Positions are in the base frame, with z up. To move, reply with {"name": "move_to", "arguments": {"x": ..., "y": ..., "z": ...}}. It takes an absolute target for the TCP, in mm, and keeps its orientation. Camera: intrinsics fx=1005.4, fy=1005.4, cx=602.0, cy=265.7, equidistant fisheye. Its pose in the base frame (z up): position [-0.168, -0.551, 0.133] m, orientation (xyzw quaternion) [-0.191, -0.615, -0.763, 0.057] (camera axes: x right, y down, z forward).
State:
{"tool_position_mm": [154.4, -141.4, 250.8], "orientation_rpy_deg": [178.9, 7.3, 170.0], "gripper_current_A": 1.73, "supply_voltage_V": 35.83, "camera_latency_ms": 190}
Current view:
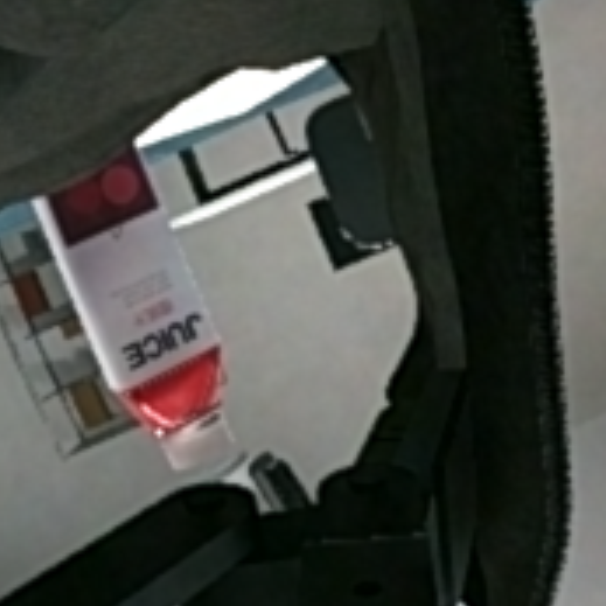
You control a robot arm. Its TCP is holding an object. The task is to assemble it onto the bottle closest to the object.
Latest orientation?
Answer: [178.9, 7.3, 170.0]
